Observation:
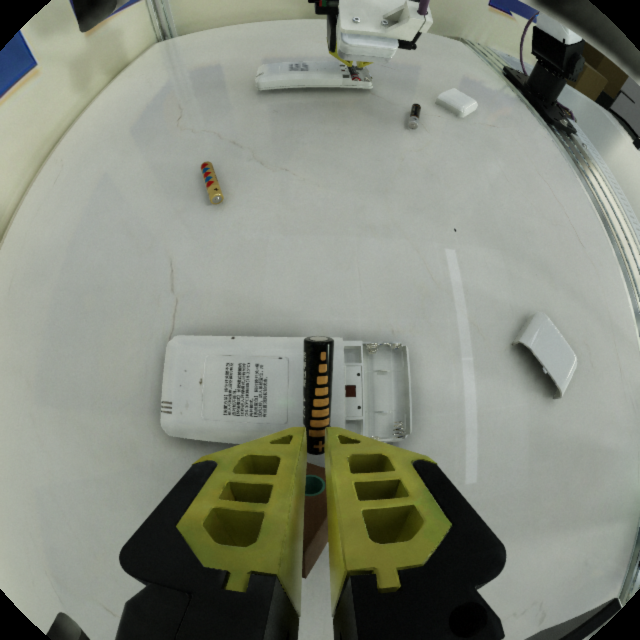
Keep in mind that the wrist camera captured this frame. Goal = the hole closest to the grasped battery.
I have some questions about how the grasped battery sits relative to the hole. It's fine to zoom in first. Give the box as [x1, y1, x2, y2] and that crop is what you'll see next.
[200, 360, 380, 540]
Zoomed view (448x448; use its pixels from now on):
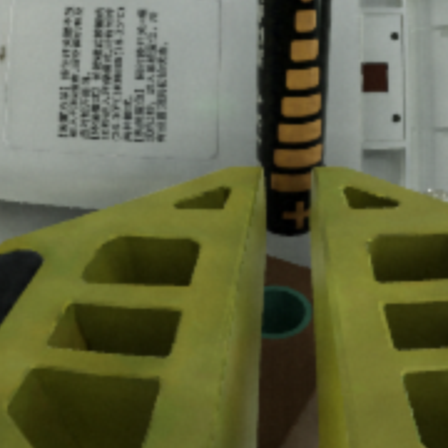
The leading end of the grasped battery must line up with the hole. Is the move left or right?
left
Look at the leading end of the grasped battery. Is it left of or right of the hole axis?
right
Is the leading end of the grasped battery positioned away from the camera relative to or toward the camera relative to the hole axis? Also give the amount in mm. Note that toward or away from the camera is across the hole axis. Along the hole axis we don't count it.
toward, 1.6 mm
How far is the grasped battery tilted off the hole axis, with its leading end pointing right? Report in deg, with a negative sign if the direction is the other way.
-1
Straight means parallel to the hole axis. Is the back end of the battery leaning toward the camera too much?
No
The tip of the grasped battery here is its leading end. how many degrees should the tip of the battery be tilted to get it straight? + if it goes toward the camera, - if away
-4°
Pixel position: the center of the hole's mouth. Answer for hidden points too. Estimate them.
(273, 311)
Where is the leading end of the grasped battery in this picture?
(288, 224)
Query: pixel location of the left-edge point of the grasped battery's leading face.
(256, 224)
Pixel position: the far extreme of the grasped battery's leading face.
(288, 207)
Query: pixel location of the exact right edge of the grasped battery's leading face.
(320, 224)
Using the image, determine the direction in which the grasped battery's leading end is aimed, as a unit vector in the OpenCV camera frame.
[-0.03, 0.98, 0.17]
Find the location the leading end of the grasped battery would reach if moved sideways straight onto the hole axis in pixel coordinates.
(272, 218)
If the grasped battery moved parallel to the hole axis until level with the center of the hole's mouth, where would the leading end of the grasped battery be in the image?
(287, 317)
